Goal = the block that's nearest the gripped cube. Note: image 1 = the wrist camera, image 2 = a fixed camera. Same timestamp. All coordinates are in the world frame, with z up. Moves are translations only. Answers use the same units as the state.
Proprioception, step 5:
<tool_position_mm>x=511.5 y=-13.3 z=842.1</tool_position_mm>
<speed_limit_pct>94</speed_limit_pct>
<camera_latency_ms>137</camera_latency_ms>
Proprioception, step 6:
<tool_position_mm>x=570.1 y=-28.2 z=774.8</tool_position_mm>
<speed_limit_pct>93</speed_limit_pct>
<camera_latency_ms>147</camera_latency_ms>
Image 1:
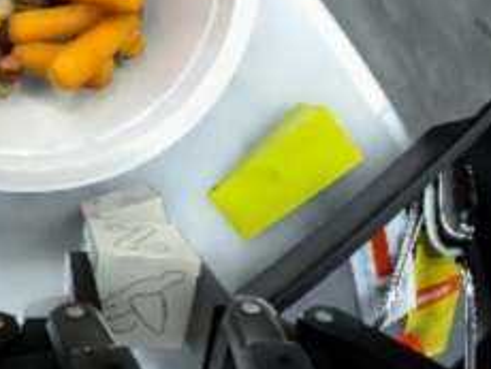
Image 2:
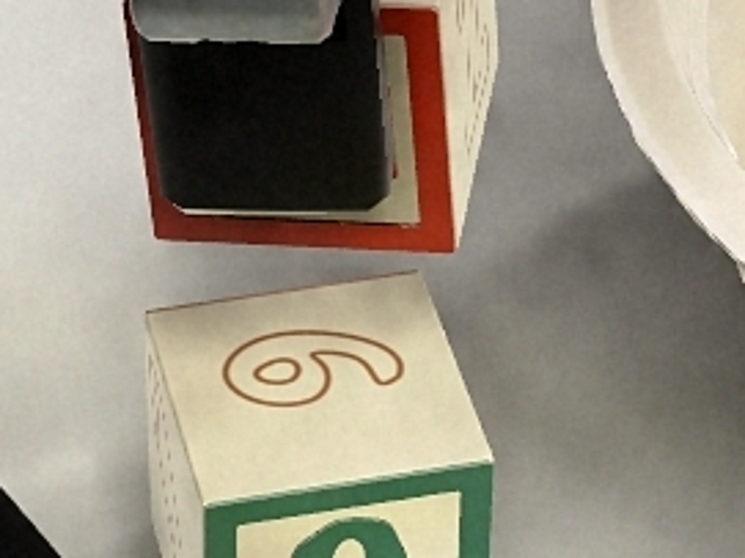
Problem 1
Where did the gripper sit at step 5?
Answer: x=511.5 y=-13.3 z=842.1
